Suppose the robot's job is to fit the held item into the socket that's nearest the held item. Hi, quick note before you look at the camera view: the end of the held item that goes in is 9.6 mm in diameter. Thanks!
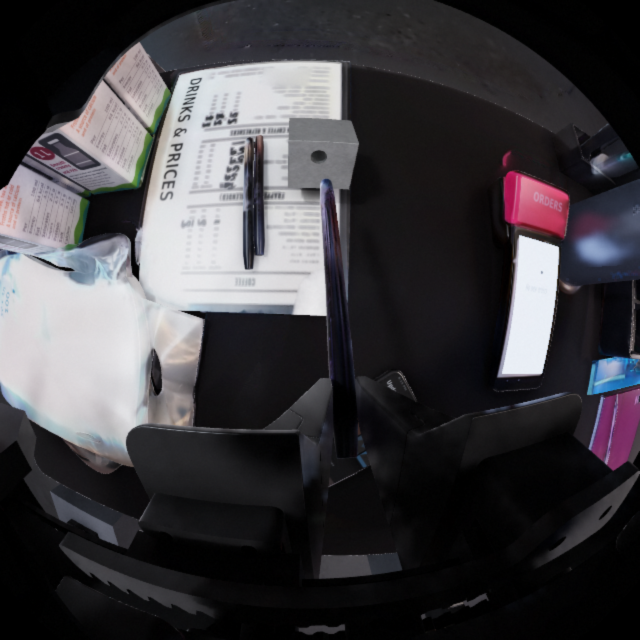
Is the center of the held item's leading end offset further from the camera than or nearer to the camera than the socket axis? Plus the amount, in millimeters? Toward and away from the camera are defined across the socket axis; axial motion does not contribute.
nearer, 0.6 mm
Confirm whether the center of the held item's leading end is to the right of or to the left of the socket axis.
right
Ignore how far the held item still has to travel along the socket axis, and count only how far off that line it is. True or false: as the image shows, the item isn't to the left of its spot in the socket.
True
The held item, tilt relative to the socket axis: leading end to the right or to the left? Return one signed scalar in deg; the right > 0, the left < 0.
+1
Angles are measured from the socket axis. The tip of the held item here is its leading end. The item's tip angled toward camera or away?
away
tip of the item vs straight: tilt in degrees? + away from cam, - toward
+6°
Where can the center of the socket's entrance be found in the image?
[318, 157]
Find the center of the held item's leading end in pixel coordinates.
[326, 182]
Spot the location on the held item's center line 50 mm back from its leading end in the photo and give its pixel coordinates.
[330, 230]
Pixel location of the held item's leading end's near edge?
[325, 178]
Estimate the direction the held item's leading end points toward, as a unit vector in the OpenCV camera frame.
[-0.04, -0.87, 0.49]
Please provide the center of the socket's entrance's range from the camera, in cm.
23.0 cm
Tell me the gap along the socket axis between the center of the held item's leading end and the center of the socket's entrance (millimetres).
35.1 mm
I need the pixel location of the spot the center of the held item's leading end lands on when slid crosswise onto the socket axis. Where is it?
[321, 184]
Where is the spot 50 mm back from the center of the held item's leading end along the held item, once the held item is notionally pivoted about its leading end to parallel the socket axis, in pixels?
[332, 236]
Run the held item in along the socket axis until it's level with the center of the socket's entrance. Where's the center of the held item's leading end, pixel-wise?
[322, 156]
